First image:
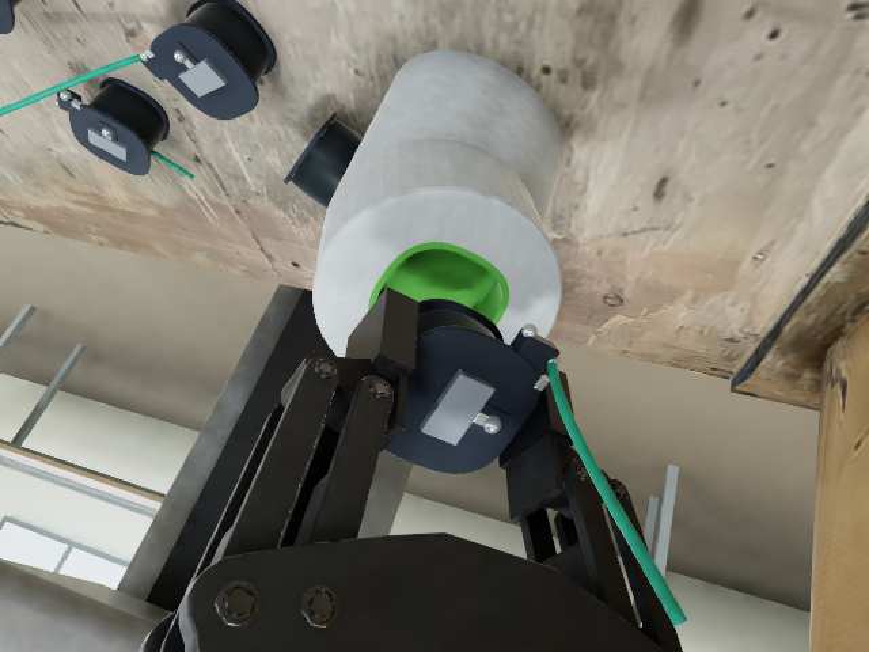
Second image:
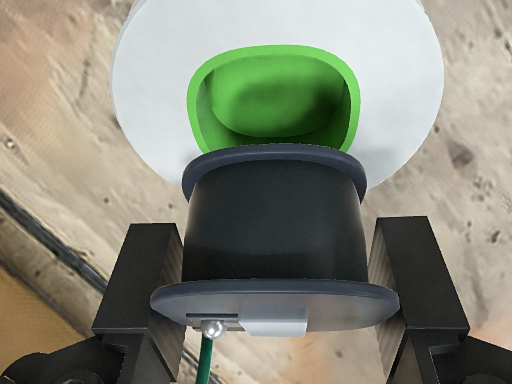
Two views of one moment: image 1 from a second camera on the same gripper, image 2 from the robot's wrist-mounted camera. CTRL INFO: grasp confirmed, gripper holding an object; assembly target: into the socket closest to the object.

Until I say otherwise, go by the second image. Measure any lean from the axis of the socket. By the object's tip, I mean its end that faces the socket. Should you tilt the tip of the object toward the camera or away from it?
away
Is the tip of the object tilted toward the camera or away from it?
toward
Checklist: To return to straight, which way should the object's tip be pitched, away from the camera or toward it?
The tip should be pitched 12° away from the camera.
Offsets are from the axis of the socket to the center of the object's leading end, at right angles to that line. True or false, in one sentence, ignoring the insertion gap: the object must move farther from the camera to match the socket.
True, it must move farther from the camera.
